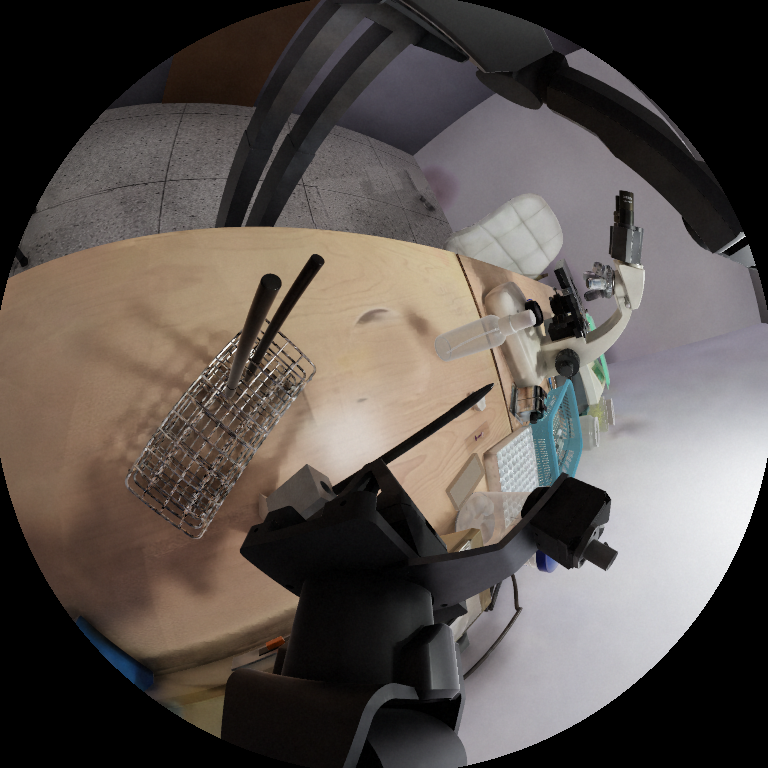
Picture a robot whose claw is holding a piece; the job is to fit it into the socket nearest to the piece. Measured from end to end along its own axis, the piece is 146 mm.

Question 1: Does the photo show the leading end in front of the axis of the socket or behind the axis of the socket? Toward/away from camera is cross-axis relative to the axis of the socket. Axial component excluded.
Behind

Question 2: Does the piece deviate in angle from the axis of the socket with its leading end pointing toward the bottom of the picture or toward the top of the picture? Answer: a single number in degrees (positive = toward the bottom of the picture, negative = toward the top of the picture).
-8

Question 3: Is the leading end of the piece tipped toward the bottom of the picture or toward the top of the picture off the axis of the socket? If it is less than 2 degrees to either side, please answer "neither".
Up

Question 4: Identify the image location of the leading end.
[334, 491]

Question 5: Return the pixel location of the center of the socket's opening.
[325, 487]

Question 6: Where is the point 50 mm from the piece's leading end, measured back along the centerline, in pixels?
[390, 456]

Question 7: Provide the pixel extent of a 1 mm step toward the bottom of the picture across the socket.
1.4

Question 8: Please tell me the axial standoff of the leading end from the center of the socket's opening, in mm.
1.0 mm

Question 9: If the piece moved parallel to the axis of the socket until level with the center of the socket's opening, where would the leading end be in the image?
[333, 492]

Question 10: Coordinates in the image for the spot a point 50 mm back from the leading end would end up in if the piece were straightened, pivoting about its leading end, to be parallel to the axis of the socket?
[385, 449]

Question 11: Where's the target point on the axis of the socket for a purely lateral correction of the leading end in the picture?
[326, 486]
